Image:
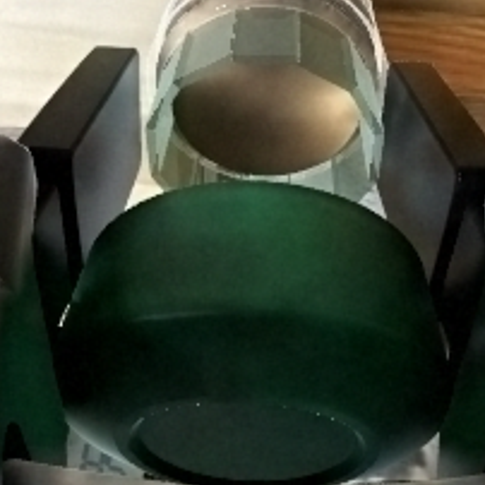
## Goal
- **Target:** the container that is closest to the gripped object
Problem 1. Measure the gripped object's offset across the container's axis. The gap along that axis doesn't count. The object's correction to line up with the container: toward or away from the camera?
Toward
